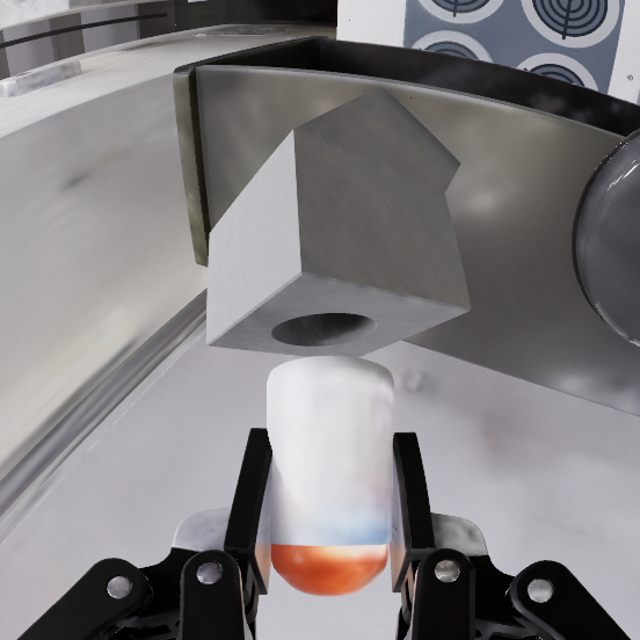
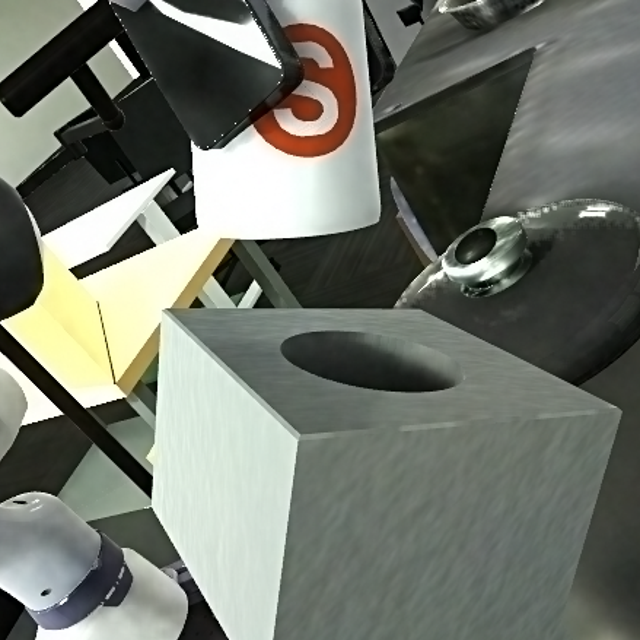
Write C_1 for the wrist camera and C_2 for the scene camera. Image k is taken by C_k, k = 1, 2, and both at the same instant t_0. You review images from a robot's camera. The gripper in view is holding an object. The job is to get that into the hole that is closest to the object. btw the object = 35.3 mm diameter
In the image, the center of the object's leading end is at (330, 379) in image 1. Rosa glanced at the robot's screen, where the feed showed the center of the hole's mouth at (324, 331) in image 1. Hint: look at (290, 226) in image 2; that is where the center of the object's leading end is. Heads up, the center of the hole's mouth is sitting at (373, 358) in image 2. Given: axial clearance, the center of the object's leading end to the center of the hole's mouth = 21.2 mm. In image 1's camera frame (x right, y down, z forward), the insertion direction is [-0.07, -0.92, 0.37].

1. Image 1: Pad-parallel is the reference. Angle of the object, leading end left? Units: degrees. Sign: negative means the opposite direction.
0

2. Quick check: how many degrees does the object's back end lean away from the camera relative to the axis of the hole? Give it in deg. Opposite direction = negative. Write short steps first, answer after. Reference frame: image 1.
If it were straight, the object would be seen about 79° from end-on
It's seen about 69° from end-on
Its back end leans 79 - 69 = 10° toward the camera, so its leading end points away from the camera
Answer: -10

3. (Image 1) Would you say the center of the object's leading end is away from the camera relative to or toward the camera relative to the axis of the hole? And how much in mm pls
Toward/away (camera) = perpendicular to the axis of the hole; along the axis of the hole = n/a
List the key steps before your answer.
Image 1: leading end at (330, 379), hole at (324, 331)
Image 2: leading end at (290, 226), hole at (373, 358)
Let g be the gap along the axis, d the offset away from image 1's camera, and s the offset to the right in image 1
s ≈ 0.8 mm
In image 1 it looks 13.7 mm out along the axis: 0.95 g + 0.3 d = 13.7
In image 2 it looks -19.9 mm across the axis (right is positive): 0.93 d + 0.36 s = -19.9
Solving: g = 21.3 mm, d = -21.7 mm
Answer: toward, 21.7 mm

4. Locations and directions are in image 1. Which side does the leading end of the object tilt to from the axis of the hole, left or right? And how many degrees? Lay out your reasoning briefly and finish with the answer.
Leading end at (330, 379)
50 mm back along its center line: (329, 563)
If it were straight, that would be at (344, 558)
The difference has a component of 15.0 px left
At about 3.91 px/mm, that's 15.0 / 3.91 = 3.8 mm
Its back end leans asin(3.8 / 50) = 4° that way, so its leading end points right
Answer: right, 4°

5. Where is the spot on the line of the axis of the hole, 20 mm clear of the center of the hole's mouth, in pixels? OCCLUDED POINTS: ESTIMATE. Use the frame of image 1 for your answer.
(328, 389)

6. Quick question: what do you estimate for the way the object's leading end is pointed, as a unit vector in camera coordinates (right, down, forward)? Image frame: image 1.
[0.01, -0.85, 0.53]

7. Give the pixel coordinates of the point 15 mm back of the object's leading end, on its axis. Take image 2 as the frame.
(283, 144)

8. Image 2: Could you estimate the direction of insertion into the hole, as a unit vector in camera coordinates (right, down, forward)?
[-0.14, 0.92, 0.37]

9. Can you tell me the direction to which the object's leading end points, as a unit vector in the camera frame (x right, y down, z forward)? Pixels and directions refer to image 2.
[0.05, 0.93, 0.37]

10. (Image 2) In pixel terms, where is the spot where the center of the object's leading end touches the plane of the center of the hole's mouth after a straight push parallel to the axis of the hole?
(278, 331)

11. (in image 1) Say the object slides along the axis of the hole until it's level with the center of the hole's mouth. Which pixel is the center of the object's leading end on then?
(324, 309)

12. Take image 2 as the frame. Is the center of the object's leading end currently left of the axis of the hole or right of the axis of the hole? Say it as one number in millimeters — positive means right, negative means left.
-19.3

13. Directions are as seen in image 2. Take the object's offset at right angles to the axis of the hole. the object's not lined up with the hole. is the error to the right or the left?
to the left
